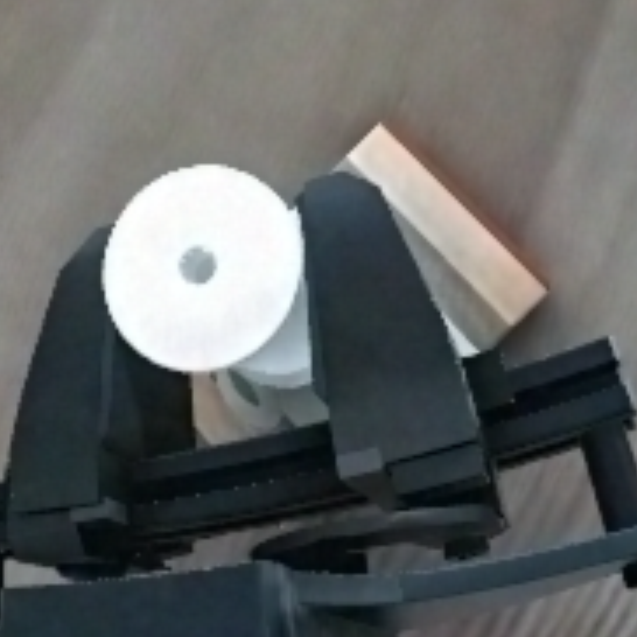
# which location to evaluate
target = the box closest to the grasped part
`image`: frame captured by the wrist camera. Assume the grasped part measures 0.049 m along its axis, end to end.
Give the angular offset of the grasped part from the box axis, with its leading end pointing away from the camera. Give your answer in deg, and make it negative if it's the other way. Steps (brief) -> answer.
Leading end at (286, 311)
30 mm back along its center line: (239, 287)
If it were straight, that would be at (229, 308)
The difference has a component of 8.7 px nearer to the camera
At about 5.74 px/mm, that's 8.7 / 5.74 = 1.5 mm
Its tail end leans asin(1.5 / 30) = 3° that way, so its leading end points further from the camera
=> 3
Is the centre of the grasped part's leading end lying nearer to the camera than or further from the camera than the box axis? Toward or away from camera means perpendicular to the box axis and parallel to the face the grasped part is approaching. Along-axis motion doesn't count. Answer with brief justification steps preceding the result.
Leading end at (286, 311), box at (333, 328)
Gap along the axis ≈ 3.8 mm
Pushed straight on, it lands at (292, 311)
Its miss has a component of 41.6 px further from the camera
Scale that way ≈ 4.82 px/mm
Offset = 41.6 / 4.82 = 8.6 mm
=> further
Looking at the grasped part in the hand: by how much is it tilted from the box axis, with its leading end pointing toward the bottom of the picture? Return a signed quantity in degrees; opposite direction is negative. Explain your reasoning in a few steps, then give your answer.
Leading end at (286, 311)
30 mm back along its center line: (239, 287)
If it were straight, that would be at (229, 308)
The difference has a component of 21.1 px toward the top of the picture
At about 6.12 px/mm, that's 21.1 / 6.12 = 3.4 mm
Its tail end leans asin(3.4 / 30) = 7° that way, so its leading end points toward the bottom of the picture
=> 7
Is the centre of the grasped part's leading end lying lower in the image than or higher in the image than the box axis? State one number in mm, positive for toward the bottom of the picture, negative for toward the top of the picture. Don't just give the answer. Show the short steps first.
Leading end at (286, 311), box at (333, 328)
Gap along the axis ≈ 3.8 mm
Pushed straight on, it lands at (292, 311)
Its miss has a component of 16.1 px toward the top of the picture
Scale that way ≈ 4.95 px/mm
Offset = 16.1 / 4.95 = 3.3 mm
=> -3.3
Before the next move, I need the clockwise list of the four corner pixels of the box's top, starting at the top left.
(137, 356), (384, 115), (555, 284), (278, 531)
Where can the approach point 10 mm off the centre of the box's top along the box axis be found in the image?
(320, 328)
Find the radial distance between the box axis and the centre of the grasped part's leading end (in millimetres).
9.2 mm
